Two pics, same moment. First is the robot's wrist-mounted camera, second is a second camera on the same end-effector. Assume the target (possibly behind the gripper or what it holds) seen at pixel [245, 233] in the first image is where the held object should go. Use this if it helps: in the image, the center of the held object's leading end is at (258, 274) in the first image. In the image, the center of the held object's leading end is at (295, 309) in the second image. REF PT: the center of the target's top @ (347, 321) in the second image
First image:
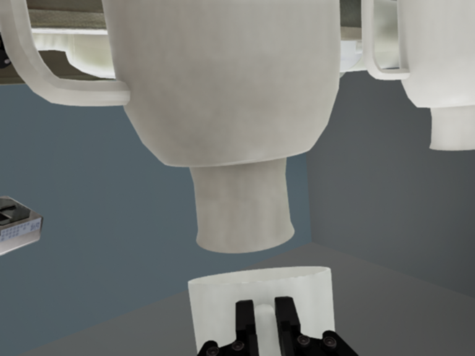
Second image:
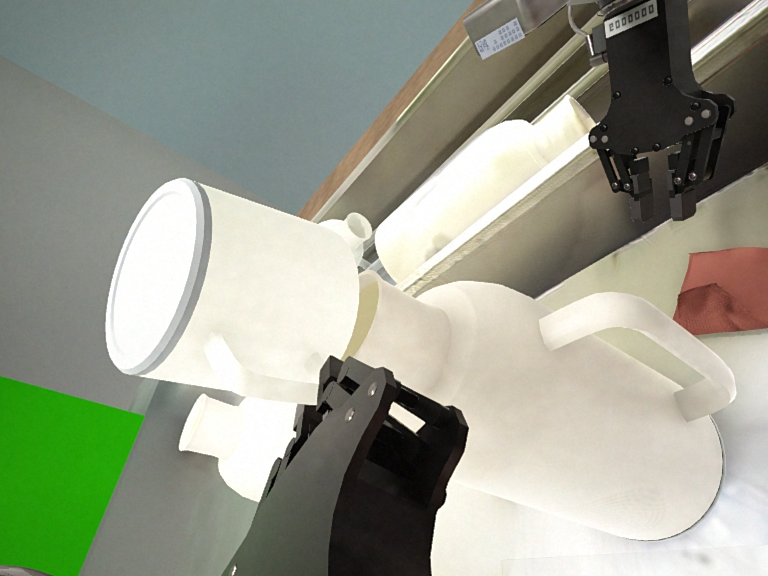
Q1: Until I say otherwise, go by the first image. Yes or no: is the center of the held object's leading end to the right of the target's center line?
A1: Yes
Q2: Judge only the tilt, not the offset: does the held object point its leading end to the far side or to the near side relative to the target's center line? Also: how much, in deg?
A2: 21° to the far side
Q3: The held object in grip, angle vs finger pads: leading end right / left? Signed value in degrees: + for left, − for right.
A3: 0
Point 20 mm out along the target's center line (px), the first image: (248, 263)
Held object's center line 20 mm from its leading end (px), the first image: (261, 306)
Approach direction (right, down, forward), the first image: [-0.10, -0.98, -0.18]
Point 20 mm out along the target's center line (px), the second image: (316, 306)
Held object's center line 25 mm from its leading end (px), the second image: (254, 298)
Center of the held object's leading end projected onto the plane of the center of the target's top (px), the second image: (341, 329)
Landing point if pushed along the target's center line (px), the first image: (254, 232)
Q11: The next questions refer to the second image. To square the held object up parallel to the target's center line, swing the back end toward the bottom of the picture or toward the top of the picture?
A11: Up
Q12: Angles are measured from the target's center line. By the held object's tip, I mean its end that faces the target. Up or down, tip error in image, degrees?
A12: Up 8°
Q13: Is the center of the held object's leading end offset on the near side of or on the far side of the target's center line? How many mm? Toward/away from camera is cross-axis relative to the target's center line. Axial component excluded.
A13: 2.5 mm to the far side
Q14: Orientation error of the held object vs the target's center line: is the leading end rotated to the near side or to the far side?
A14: Far side
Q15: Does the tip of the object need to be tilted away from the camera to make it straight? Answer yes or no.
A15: no
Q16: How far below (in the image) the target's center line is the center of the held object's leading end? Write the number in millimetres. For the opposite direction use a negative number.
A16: 5.6
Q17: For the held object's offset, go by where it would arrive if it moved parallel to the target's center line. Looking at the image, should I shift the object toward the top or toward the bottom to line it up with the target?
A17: Shift it toward the top of the image.
